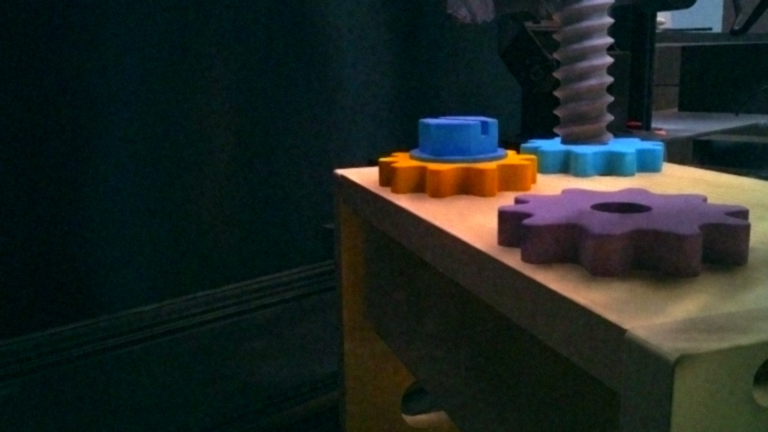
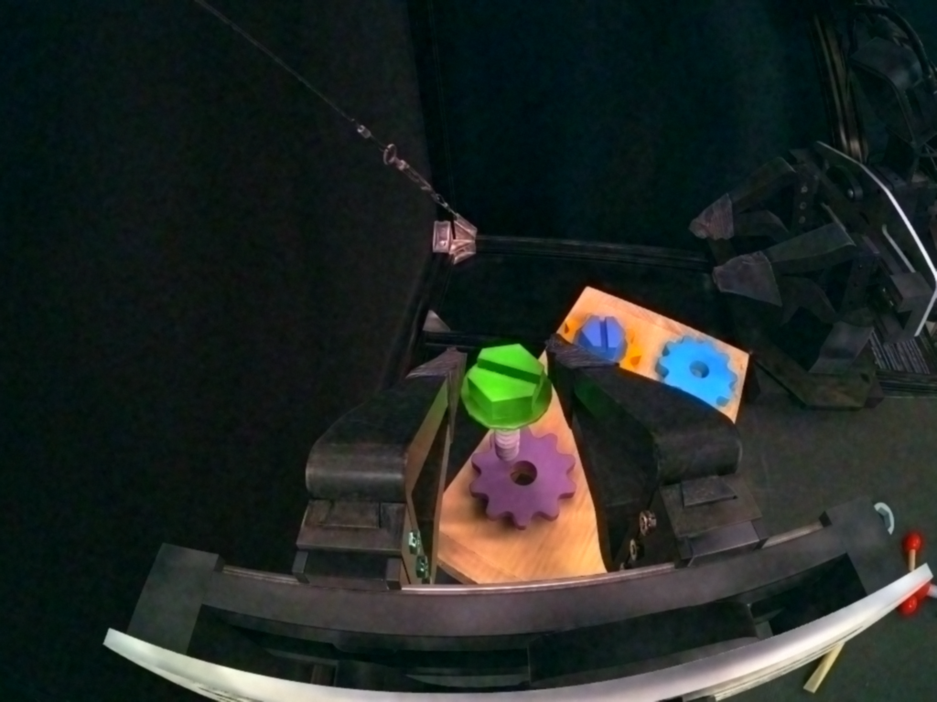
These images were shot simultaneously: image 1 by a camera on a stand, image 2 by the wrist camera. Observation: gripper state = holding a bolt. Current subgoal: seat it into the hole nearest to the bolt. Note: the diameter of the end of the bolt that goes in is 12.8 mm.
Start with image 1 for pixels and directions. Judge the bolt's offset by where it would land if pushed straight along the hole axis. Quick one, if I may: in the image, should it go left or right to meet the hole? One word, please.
right
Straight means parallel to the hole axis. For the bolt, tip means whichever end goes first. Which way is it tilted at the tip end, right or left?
right
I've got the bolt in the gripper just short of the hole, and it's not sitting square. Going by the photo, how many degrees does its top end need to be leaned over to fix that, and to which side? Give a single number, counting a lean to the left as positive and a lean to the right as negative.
-2°
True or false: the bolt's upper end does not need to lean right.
false
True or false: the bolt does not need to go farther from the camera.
False
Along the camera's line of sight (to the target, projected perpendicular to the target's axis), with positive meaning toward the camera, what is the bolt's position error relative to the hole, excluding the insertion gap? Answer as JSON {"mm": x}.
{"mm": 5.2}
